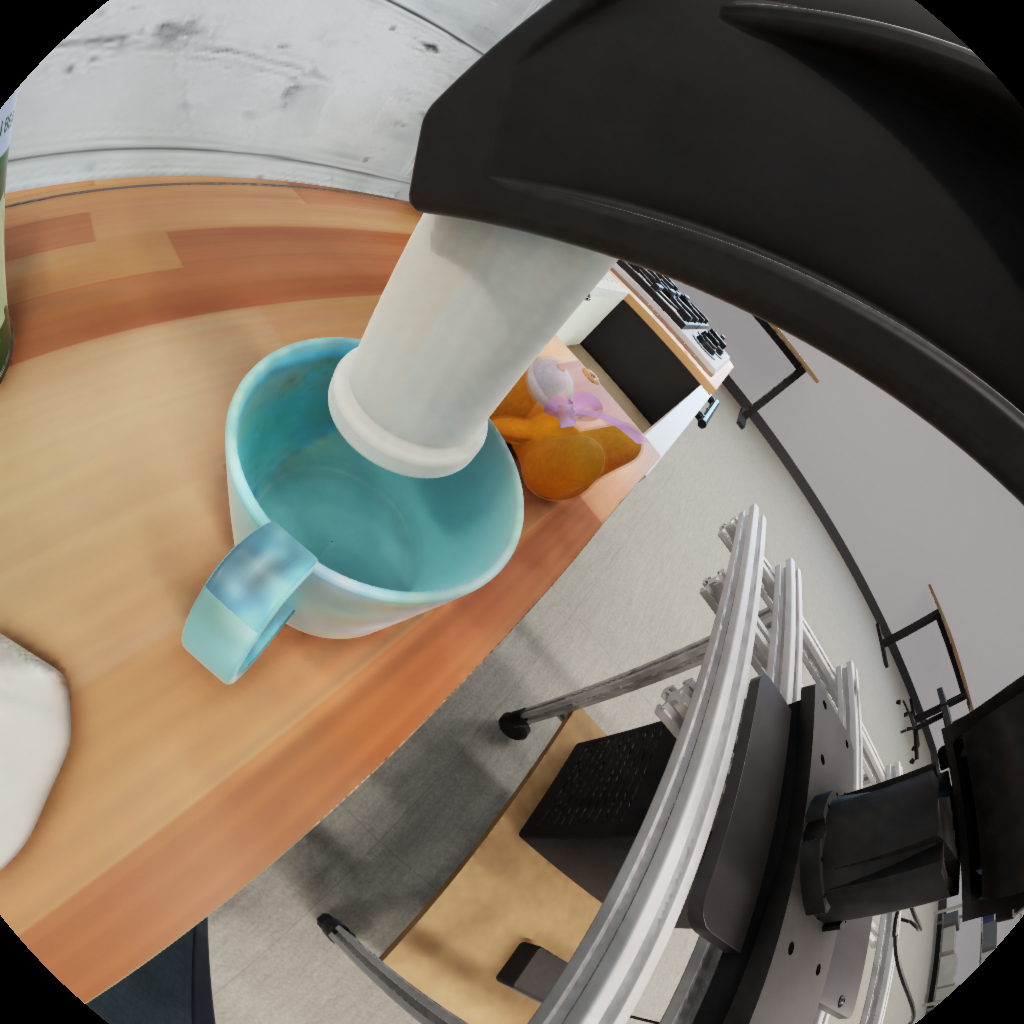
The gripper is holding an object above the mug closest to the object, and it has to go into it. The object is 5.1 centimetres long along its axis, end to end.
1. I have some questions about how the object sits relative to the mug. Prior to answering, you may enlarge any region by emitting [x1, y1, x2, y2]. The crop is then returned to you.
[70, 190, 600, 720]
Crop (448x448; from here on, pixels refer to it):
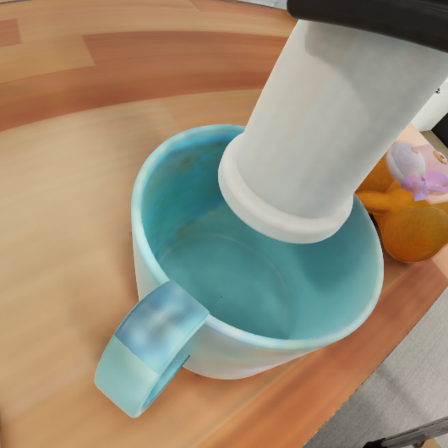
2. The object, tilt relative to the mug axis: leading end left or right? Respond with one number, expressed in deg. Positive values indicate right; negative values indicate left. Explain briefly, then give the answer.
Leading end at [283, 188]
30 mm back along its center line: [353, 75]
If it were straight, that would be at [362, 78]
The difference has a component of 9.1 px left
At about 5.8 px/mm, that's 9.1 / 5.8 = 1.6 mm
Its top leans asin(1.6 / 30) = 3° that way, so its leading end points right
Final answer: +3
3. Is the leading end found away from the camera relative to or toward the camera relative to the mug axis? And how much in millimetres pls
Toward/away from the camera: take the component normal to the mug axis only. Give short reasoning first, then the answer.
Leading end at [283, 188], mug at [272, 215]
Gap along the axis ≈ 3.5 mm
Pushed straight in, it lands at [276, 199]
Its miss has a component of 15.5 px away from the camera
Scale that way ≈ 3.1 px/mm
Offset = 15.5 / 3.1 = 5.0 mm
Final answer: 5.0 mm away
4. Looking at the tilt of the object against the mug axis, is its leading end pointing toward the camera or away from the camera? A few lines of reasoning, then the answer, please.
Leading end at [283, 188]
30 mm back along its center line: [353, 75]
If it were straight, that would be at [362, 78]
The difference has a component of 2.5 px toward the camera
At about 1.86 px/mm, that's 2.5 / 1.86 = 1.3 mm
Its top leans asin(1.3 / 30) = 2° that way, so its leading end points away from the camera
Final answer: away
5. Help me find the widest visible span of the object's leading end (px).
136
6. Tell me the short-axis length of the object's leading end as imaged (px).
92
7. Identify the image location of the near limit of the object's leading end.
[254, 232]
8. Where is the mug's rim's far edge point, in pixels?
[311, 155]
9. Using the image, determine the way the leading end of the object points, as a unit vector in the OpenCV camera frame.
[-0.53, 0.51, 0.68]
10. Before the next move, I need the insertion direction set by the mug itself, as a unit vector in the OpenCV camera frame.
[-0.58, 0.51, 0.63]
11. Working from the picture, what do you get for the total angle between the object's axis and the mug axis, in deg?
4
